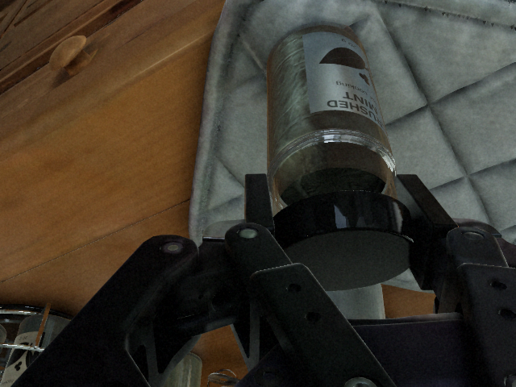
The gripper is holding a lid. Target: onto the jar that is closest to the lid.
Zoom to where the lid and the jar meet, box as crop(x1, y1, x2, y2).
crop(240, 120, 460, 340)
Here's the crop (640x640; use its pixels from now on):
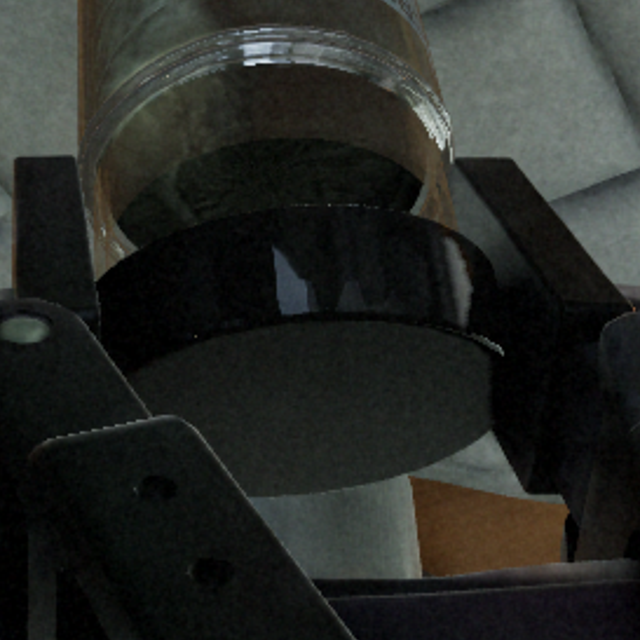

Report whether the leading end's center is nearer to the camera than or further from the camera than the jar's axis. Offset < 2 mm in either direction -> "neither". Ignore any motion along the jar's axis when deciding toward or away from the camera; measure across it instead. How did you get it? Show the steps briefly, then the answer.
Leading end at (283,315), jar at (274,261)
Gap along the axis ≈ 7.2 mm
Pushed straight on, it lands at (276,265)
Its miss has a component of 4.5 px further from the camera
Scale that way ≈ 5.88 px/mm
Offset = 4.5 / 5.88 = 0.8 mm
Answer: neither

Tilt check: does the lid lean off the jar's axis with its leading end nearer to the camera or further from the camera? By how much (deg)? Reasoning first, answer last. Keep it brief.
If it were straight, the lid would be seen about 51° from end-on
It's seen about 62° from end-on
Its rear end leans 62 - 51 = 11° further from the camera, so its leading end points nearer to the camera
Answer: Nearer, 11°
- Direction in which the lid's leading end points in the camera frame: [-0.04, -0.84, 0.54]
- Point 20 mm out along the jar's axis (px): (293,407)
